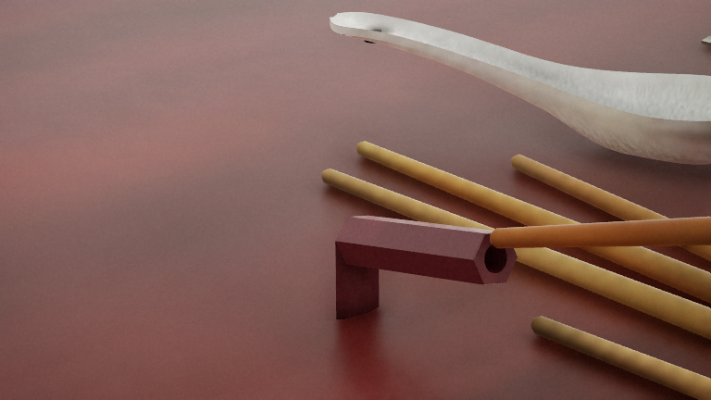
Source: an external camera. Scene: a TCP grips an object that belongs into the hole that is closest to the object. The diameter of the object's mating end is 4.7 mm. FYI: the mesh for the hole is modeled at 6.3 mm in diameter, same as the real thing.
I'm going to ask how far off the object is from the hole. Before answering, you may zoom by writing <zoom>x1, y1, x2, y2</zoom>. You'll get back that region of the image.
<zoom>420, 170, 570, 320</zoom>
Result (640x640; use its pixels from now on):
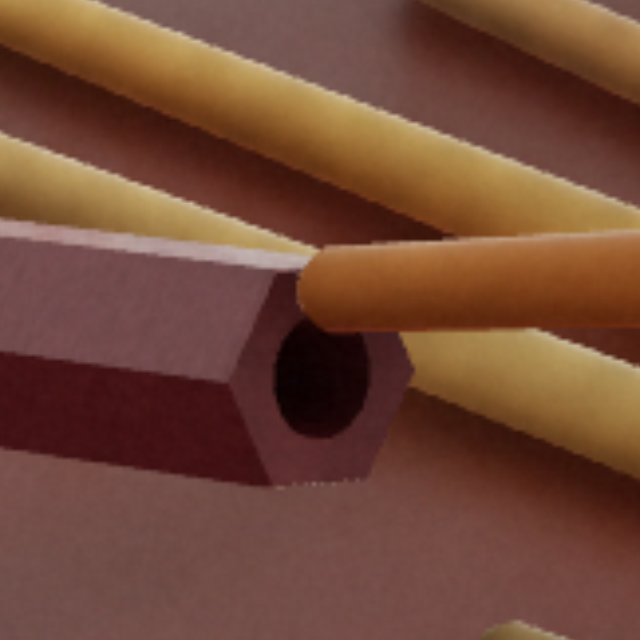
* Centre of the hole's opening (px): (322, 375)
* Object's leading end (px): (321, 290)
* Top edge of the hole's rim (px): (330, 311)
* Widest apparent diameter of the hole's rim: 130 px
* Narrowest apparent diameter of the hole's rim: 96 px
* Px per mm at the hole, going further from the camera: 15.0
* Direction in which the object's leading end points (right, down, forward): [-0.54, 0.04, 0.84]
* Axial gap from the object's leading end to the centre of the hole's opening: 2 mm
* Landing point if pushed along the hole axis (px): (292, 286)

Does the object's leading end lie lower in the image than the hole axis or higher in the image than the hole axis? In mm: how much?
Higher, 4 mm

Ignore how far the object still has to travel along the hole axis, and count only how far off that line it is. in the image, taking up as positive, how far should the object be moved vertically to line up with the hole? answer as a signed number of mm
-4 mm

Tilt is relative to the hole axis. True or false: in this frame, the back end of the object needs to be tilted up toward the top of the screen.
False

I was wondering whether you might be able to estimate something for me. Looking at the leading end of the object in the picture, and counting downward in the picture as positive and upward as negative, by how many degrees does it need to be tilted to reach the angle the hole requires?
-5°

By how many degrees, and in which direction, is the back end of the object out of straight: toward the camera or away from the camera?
6°, toward the camera

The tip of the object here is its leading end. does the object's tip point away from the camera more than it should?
yes

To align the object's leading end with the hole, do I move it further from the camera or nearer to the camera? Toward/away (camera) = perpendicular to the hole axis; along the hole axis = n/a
Further

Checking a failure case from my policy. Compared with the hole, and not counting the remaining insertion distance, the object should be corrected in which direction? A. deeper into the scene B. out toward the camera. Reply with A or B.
A
